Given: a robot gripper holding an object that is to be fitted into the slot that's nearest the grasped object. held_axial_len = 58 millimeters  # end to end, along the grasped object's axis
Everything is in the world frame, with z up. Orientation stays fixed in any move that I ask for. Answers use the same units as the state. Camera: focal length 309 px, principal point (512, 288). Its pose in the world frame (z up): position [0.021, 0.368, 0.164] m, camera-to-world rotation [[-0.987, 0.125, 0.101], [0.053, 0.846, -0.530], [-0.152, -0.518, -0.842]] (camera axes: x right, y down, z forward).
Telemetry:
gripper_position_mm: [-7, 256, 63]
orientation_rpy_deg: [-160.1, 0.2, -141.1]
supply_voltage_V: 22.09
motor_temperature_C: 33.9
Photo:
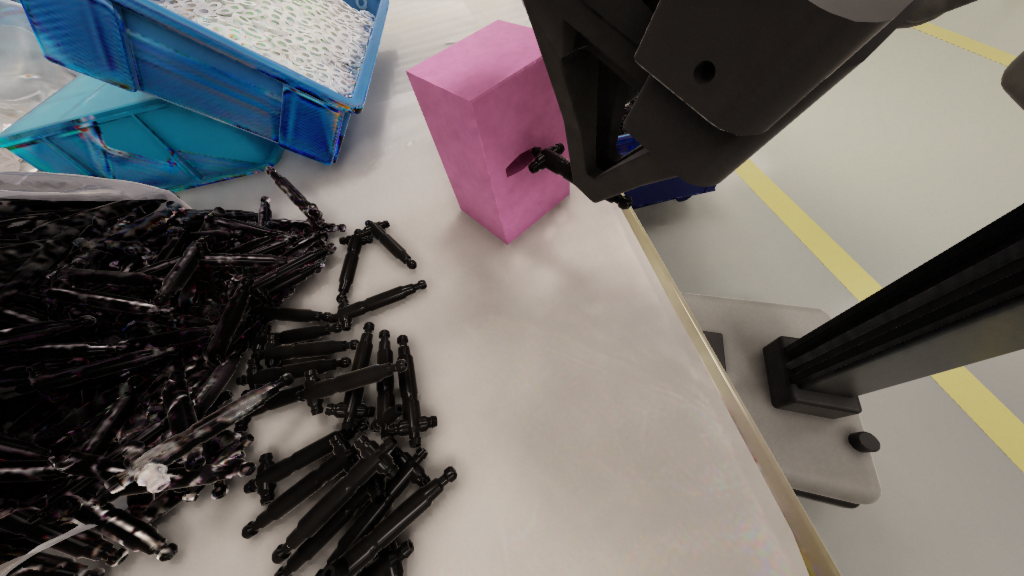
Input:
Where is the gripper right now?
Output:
[-7, 256, 63]
